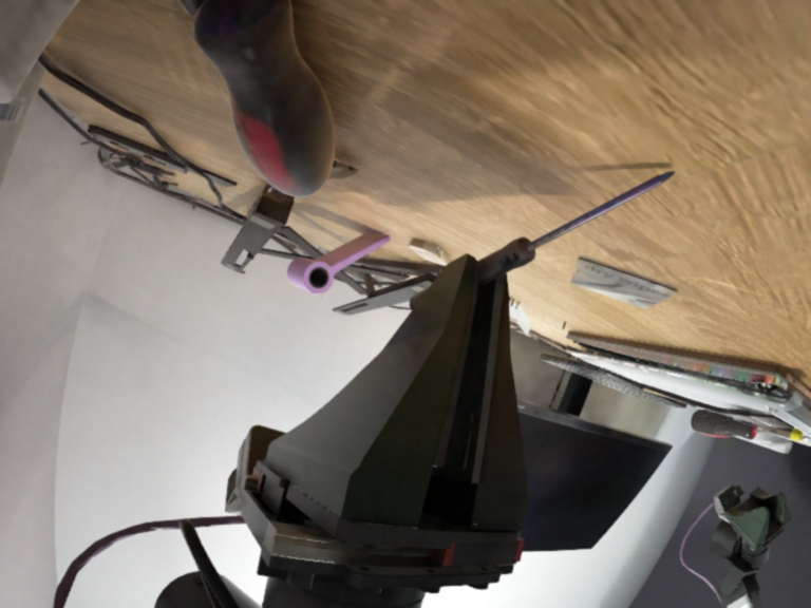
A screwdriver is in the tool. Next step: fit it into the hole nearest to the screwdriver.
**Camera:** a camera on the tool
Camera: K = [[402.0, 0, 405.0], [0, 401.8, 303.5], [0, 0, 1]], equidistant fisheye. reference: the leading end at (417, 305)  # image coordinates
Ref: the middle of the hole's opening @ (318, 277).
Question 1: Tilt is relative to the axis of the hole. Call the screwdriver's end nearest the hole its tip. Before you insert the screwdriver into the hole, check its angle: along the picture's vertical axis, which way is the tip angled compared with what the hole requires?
Down
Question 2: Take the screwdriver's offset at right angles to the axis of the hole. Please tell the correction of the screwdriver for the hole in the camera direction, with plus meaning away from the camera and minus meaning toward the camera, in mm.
+7 mm
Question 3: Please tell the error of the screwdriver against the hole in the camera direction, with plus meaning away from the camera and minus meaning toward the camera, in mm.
-7 mm
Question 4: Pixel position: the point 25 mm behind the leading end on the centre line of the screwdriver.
(457, 284)
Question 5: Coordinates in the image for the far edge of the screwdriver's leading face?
(425, 307)
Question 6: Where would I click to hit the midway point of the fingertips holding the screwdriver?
(463, 275)
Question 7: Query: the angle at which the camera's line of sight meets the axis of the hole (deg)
21
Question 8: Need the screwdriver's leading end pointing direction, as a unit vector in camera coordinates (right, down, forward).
[-0.53, 0.28, 0.80]
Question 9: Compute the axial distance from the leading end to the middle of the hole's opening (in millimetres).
127
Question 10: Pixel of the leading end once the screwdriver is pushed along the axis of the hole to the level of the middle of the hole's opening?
(309, 272)
